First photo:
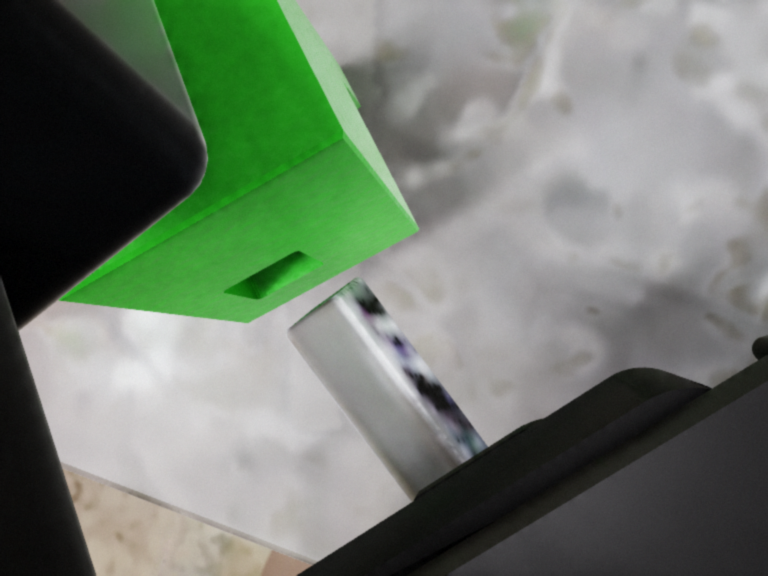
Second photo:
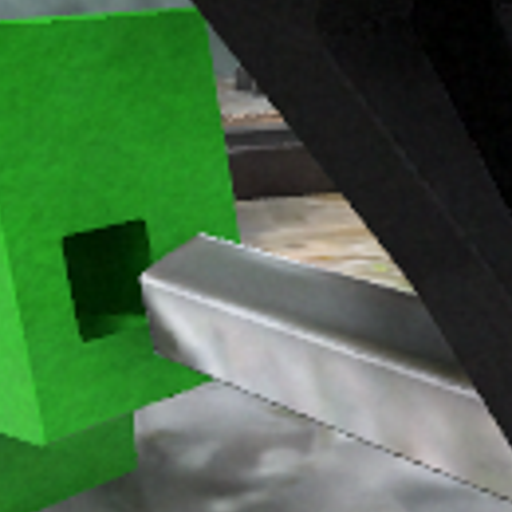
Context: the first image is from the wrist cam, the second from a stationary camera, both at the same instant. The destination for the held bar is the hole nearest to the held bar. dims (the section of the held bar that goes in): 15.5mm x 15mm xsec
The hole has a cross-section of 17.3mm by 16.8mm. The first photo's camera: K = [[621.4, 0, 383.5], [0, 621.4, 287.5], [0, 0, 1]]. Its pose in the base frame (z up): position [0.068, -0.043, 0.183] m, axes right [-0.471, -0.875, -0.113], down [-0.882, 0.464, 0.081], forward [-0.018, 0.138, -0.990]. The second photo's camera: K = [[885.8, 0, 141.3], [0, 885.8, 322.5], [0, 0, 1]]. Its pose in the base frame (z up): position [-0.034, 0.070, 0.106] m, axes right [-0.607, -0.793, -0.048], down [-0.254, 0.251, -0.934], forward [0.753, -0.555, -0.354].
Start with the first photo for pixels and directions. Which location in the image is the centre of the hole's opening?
[276, 277]
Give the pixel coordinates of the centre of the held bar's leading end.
[322, 302]
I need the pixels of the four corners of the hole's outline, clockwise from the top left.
[221, 292], [297, 250], [325, 263], [258, 300]
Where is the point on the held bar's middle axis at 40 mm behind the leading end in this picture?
[439, 456]
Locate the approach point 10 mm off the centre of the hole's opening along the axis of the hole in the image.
[297, 321]
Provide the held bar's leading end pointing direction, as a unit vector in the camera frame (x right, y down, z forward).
[-0.60, -0.80, -0.07]
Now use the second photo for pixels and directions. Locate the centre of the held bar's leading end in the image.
[174, 292]
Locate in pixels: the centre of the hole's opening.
[113, 279]
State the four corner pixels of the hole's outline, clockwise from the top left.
[59, 236], [145, 216], [162, 318], [80, 344]
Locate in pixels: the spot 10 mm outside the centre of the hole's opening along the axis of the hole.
[150, 280]
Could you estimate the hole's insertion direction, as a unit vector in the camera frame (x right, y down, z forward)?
[-0.58, -0.05, 0.81]
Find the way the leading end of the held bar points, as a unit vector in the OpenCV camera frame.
[-0.72, -0.29, 0.64]
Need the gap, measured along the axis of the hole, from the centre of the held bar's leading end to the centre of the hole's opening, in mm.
8.3 mm
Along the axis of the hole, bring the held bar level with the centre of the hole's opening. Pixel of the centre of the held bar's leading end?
[143, 291]
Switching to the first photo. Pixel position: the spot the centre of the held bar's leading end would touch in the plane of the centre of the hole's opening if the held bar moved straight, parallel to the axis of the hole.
[305, 266]
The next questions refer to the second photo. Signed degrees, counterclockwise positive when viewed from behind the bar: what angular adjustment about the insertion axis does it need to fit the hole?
-15
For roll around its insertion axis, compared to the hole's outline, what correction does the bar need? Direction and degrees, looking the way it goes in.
Clockwise 15°
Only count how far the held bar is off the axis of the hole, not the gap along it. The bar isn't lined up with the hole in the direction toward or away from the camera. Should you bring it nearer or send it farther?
Nearer
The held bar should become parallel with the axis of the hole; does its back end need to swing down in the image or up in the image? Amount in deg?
Up, 14 degrees
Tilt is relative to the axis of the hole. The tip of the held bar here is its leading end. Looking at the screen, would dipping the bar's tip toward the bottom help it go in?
Yes
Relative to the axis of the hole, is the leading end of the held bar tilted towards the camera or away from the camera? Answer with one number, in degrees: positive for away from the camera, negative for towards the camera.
-12
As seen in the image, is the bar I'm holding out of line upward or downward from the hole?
downward
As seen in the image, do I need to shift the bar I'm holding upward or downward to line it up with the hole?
upward
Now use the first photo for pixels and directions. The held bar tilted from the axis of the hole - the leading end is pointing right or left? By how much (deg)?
Left, 12 degrees
